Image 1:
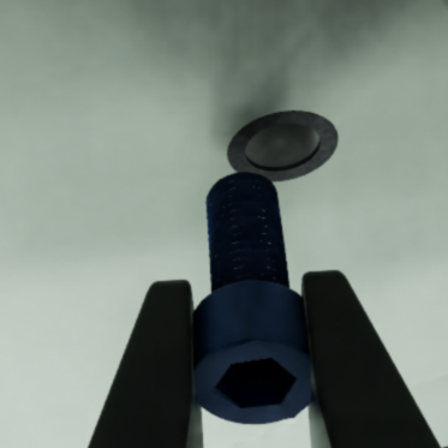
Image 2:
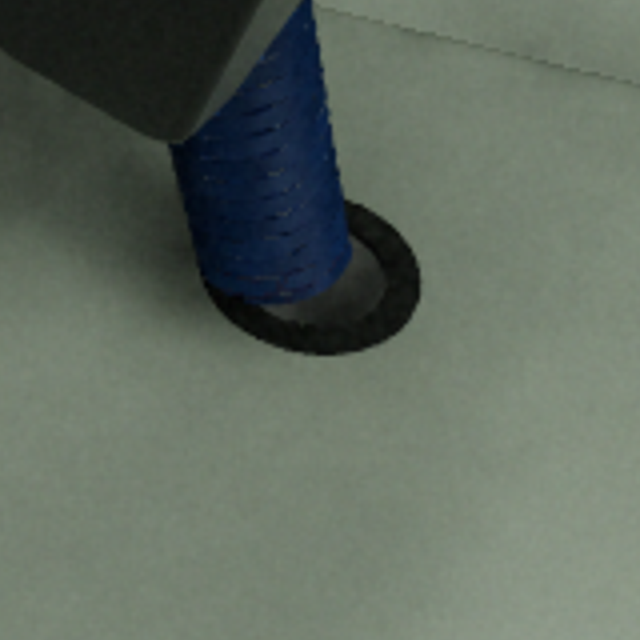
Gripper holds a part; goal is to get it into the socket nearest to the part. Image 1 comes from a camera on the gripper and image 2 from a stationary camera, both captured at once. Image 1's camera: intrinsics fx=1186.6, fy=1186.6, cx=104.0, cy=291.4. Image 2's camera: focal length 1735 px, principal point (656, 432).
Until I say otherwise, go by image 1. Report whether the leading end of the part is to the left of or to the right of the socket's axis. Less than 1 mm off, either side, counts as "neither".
left
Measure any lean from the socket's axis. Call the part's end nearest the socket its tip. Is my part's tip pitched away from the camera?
Yes.
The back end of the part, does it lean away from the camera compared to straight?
No
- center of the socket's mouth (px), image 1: (282, 147)
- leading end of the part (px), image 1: (241, 197)
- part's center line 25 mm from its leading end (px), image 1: (251, 354)
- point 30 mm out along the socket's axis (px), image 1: (326, 372)
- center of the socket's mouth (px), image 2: (312, 269)
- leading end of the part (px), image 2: (275, 256)
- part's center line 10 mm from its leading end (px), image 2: (244, 110)
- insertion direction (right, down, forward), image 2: [-0.28, 0.59, 0.75]
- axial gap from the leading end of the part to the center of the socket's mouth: 6.1 mm
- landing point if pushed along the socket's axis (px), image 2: (263, 328)
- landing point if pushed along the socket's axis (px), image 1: (234, 156)
